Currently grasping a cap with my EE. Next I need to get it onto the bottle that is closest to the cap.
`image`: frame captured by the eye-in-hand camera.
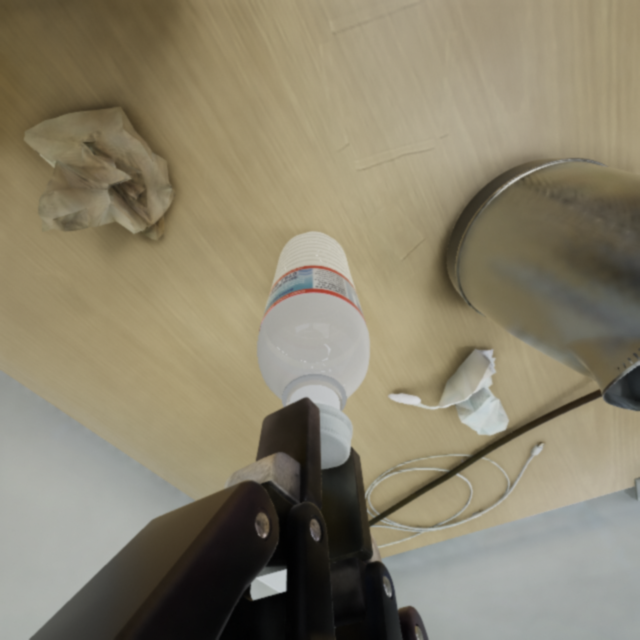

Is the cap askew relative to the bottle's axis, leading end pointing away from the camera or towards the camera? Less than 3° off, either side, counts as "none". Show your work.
If it were straight, the cap would be seen about 50° from end-on
It's seen about 55° from end-on
Its rear end leans 55 - 50 = 5° away from the camera, so its leading end points towards the camera
Answer: towards
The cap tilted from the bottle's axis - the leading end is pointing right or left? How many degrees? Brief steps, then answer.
Leading end at (318, 425)
10 mm back along its center line: (314, 447)
If it were straight, that would be at (318, 446)
The difference has a component of 4.0 px left
At about 2.61 px/mm, that's 4.0 / 2.61 = 1.5 mm
Its rear end leans asin(1.5 / 10) = 9° that way, so its leading end points right
Answer: 9° right
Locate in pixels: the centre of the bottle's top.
(314, 419)
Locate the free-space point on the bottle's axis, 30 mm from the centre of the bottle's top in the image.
(315, 490)
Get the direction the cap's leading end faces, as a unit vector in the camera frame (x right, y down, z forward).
[0.13, -0.57, 0.81]
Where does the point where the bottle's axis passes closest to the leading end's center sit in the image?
(314, 425)
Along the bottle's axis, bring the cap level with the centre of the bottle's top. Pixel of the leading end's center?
(318, 419)
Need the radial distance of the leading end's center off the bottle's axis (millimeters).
1.5
